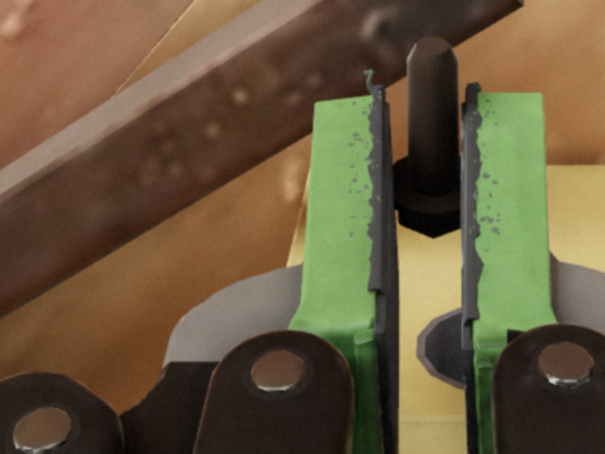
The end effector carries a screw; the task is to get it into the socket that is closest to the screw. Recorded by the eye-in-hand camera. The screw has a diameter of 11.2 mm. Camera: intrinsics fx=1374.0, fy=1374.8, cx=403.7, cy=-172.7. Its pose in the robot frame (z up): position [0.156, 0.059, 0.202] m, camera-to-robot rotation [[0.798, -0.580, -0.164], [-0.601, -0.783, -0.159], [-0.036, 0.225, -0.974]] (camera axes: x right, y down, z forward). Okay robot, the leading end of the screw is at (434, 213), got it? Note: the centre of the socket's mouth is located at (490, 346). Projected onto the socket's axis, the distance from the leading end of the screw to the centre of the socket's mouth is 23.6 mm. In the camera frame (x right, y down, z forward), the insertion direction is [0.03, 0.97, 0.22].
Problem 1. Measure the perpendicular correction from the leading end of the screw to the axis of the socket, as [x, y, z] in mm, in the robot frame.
[5.2, -3.7, -10.0]

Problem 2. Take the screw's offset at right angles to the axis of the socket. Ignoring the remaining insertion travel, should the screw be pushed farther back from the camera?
Yes.

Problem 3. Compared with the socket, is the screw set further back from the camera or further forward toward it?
Further forward

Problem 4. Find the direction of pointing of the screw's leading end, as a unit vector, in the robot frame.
[-0.58, -0.79, -0.19]

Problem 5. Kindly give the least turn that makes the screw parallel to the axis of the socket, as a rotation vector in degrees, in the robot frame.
[-9, 6, 1]

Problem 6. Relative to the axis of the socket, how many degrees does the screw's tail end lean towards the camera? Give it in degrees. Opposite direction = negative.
10.8

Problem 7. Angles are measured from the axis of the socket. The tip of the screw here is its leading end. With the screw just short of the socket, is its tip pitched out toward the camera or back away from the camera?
Back away from the camera
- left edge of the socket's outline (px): (423, 346)
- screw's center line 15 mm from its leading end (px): (433, 103)
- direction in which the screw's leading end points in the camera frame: [0.02, 0.91, 0.40]
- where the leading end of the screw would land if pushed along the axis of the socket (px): (438, 397)
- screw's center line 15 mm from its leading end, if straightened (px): (431, 90)
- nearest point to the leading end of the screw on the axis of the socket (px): (488, 172)
